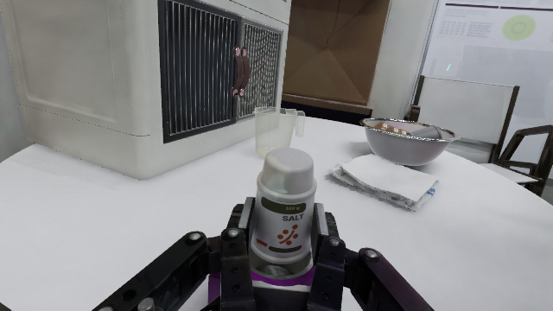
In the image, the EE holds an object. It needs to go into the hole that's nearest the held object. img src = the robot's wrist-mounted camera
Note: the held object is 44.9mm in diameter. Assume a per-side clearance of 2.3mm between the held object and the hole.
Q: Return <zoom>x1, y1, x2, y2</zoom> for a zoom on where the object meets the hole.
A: <zoom>180, 121, 370, 311</zoom>
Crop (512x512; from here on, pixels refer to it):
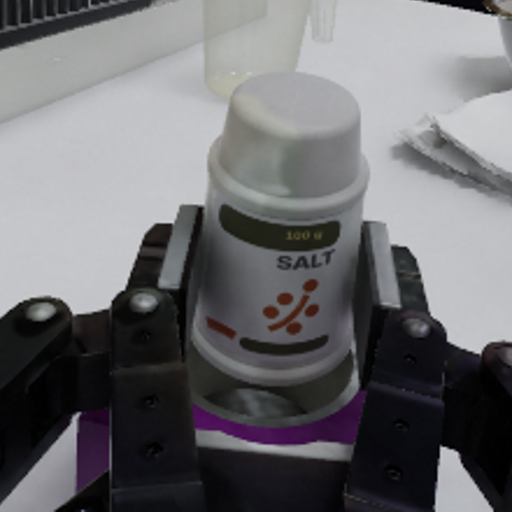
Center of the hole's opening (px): (262, 349)
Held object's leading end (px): (270, 320)
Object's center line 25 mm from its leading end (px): (279, 245)
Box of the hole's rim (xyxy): [170, 294, 353, 418]
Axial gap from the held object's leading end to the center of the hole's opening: 9.3 mm
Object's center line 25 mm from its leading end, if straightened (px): (280, 238)
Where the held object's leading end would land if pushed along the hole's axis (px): (266, 349)
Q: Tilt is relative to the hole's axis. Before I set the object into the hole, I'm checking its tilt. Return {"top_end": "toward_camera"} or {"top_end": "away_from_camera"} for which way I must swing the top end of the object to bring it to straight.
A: {"top_end": "away_from_camera"}
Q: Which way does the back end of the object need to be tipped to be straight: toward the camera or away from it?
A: The back end needs to be tipped away from the camera.
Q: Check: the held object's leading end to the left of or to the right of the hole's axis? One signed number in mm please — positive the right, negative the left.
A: 1.2
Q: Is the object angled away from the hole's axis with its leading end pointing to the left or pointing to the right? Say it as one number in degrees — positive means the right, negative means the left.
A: 0
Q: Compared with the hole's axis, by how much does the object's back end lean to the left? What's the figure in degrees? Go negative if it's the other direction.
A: 0
